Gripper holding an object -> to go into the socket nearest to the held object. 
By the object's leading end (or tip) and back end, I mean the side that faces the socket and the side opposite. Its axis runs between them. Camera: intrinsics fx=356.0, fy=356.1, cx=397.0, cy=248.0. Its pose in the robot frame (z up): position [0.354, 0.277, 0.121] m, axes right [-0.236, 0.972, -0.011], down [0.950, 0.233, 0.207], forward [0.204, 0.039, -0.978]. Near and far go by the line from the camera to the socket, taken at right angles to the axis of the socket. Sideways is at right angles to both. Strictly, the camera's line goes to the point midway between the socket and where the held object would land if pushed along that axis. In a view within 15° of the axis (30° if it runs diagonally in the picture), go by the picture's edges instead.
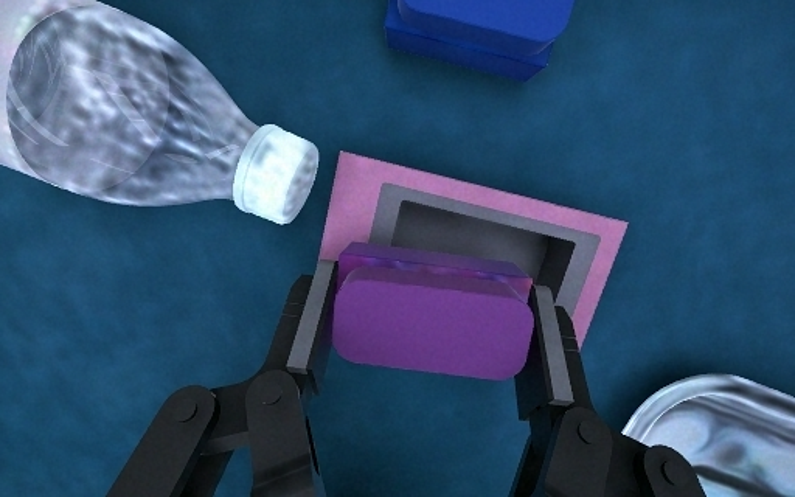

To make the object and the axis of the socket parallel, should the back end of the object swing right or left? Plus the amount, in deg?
1° right

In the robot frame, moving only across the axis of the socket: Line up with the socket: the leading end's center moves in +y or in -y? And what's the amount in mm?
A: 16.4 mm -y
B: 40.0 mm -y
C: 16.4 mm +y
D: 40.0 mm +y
C

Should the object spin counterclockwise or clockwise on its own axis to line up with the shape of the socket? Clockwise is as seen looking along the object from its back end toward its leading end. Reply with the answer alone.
Clockwise

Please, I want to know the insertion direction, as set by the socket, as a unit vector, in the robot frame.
[0.00, 0.00, -1.00]

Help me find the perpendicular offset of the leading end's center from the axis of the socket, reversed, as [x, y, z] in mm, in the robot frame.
[-12.7, 16.4, 0.0]

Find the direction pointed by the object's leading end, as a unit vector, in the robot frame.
[-0.01, 0.01, -1.00]

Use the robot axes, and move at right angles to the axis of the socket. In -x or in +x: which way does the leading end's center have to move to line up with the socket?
-x
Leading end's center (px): (426, 290)
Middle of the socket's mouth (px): (476, 267)
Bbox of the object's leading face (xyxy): [342, 240, 514, 337]
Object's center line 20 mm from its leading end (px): (430, 310)
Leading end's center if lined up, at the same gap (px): (477, 268)
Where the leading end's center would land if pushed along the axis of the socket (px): (426, 288)
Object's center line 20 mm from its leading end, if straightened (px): (430, 310)
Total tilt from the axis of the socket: 1°
